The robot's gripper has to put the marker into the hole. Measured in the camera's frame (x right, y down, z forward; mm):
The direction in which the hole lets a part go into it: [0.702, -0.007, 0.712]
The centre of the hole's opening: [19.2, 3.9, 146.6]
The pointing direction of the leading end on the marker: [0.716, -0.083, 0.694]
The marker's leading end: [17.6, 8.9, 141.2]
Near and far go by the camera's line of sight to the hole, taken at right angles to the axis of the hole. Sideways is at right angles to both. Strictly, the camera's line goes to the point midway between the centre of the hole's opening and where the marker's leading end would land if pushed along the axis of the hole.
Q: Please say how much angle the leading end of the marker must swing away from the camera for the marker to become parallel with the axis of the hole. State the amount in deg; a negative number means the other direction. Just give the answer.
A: 2
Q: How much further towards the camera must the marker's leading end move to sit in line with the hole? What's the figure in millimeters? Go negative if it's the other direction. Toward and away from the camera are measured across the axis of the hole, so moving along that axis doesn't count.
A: -2.3
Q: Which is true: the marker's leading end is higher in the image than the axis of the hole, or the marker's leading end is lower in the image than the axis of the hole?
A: lower
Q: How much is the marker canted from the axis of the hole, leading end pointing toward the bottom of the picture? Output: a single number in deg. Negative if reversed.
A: -4
